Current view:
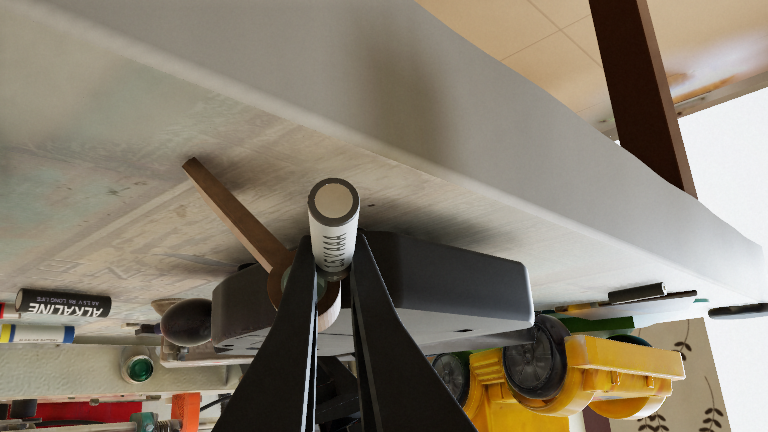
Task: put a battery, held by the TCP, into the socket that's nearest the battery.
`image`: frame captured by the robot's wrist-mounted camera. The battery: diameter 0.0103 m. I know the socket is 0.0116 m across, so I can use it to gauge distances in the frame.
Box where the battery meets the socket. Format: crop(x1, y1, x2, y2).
crop(250, 170, 430, 350)
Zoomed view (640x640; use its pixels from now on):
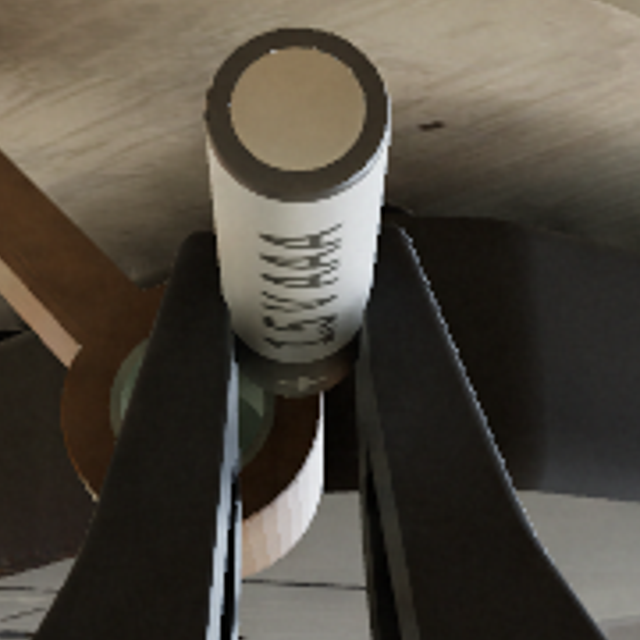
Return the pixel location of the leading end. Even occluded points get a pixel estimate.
(296, 337)
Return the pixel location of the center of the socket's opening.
(192, 403)
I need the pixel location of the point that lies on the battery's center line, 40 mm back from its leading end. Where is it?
(297, 136)
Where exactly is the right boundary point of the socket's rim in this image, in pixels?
(264, 404)
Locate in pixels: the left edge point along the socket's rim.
(120, 402)
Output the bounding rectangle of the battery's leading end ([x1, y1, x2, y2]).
[229, 275, 362, 402]
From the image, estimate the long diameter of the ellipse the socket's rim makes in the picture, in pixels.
144 px
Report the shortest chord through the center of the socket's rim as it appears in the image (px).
138 px
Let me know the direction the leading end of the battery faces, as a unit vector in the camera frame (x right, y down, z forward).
[-0.09, 0.37, 0.93]
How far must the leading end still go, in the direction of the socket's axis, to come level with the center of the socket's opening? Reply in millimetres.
Hard to tell when looking along the axis: about 1 to 18 mm. A side view would help.
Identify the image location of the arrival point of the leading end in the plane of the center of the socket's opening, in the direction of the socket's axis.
(297, 378)
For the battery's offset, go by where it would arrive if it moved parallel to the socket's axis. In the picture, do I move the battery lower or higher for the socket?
Move it lower in the picture.
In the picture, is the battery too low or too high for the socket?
It's too high in the picture.
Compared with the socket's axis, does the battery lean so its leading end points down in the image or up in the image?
down
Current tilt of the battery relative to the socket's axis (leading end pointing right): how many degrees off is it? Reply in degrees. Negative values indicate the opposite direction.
-1
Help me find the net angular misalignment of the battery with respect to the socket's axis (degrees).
3°
